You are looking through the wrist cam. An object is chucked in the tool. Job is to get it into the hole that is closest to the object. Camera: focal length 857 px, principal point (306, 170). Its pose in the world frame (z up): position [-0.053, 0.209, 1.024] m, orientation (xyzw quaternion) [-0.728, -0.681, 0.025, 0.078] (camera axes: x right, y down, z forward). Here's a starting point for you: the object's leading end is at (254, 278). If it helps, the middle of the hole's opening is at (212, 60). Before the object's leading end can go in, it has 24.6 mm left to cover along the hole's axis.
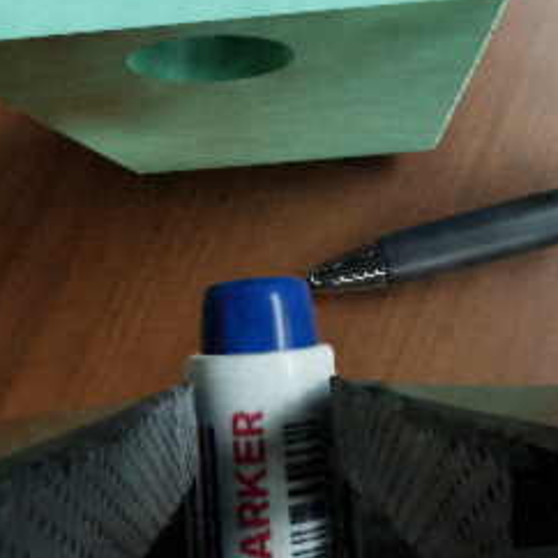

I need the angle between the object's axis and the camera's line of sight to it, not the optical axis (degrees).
88 degrees
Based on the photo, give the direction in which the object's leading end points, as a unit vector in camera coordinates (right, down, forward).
[-0.08, -0.99, 0.15]
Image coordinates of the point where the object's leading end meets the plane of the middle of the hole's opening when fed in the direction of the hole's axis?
(240, 64)
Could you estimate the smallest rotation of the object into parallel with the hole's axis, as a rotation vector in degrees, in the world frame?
[0, 1, 0]
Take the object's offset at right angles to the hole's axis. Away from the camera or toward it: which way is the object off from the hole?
away
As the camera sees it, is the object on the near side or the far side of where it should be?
the far side
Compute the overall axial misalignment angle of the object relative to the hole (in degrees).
1 degree
